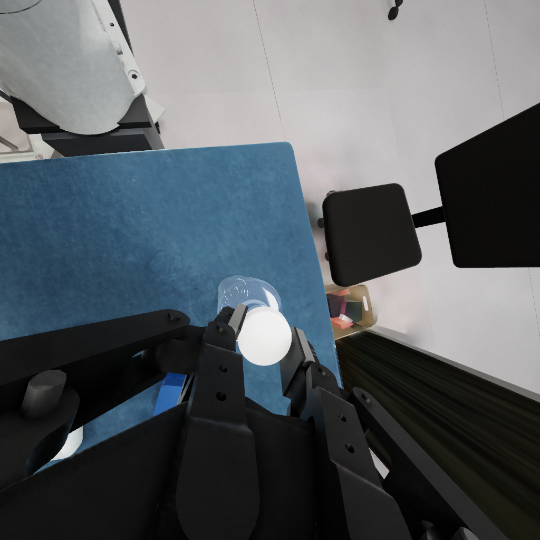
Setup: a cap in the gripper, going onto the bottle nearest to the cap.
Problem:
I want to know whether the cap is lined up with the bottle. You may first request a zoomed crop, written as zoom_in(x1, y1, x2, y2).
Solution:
zoom_in(210, 260, 310, 360)
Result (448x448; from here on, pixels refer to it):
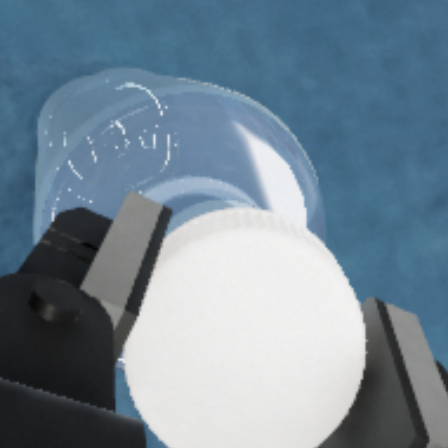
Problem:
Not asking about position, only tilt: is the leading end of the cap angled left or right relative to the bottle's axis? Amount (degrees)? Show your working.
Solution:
Leading end at [240, 320]
10 mm back along its center line: [244, 340]
If it were straight, that would be at [257, 343]
The difference has a component of 12.6 px left
At about 7.44 px/mm, that's 12.6 / 7.44 = 1.7 mm
Its back end leans asin(1.7 / 10) = 10° that way, so its leading end points right
=> Right, 10°
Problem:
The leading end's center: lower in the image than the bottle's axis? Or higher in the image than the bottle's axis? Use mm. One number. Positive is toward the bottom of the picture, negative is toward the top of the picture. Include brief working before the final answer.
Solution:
Leading end at [240, 320], bottle at [194, 265]
Gap along the axis ≈ 35.4 mm
Pushed straight on, it lands at [196, 263]
Its miss has a component of 1.9 px toward the top of the picture
Scale that way ≈ 5.57 px/mm
Offset = 1.9 / 5.57 = 0.3 mm
=> -0.3
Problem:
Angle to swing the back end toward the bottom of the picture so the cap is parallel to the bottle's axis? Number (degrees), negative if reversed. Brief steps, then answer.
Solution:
Leading end at [240, 320]
10 mm back along its center line: [244, 340]
If it were straight, that would be at [257, 343]
The difference has a component of 3.5 px toward the top of the picture
At about 7.62 px/mm, that's 3.5 / 7.62 = 0.5 mm
Its back end leans asin(0.5 / 10) = 3° that way, so its leading end points toward the bottom of the picture
=> 3
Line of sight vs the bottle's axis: 17°
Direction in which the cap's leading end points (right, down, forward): [-0.08, 0.05, 1.00]
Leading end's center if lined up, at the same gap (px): [237, 323]
